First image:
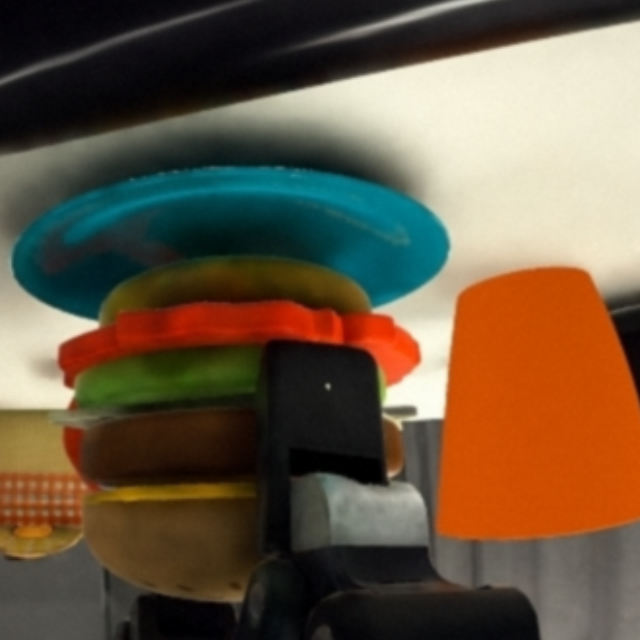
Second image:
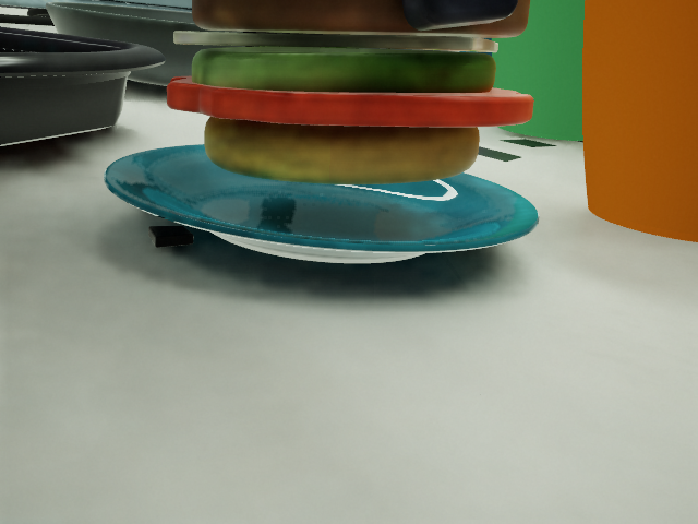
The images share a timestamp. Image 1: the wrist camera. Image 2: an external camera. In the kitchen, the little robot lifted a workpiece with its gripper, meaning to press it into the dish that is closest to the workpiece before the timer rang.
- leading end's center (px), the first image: (235, 305)
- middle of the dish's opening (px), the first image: (232, 279)
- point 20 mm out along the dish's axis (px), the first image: (236, 366)
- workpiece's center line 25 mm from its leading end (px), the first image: (238, 412)
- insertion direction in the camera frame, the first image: [-0.04, -0.97, 0.24]
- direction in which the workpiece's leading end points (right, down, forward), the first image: [-0.02, -0.95, 0.32]
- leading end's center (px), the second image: (341, 166)
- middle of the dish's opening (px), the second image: (324, 182)
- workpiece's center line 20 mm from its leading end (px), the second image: (343, 77)
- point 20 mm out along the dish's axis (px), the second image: (332, 97)
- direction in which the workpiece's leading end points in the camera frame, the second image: [-0.03, 0.96, 0.27]
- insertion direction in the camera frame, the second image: [-0.10, 0.95, 0.30]
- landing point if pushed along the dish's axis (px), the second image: (339, 186)
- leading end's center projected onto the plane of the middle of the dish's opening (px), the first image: (234, 285)

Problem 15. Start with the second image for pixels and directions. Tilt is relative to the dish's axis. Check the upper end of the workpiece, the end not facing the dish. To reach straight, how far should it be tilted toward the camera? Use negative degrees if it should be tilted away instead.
2°

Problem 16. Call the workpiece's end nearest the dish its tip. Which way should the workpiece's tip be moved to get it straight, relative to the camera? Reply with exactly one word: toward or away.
away

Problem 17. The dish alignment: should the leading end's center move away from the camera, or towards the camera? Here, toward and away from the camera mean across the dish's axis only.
away

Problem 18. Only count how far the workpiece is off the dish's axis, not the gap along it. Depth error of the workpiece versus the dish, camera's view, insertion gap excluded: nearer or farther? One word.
nearer

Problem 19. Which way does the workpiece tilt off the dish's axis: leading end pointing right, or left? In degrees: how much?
4° right
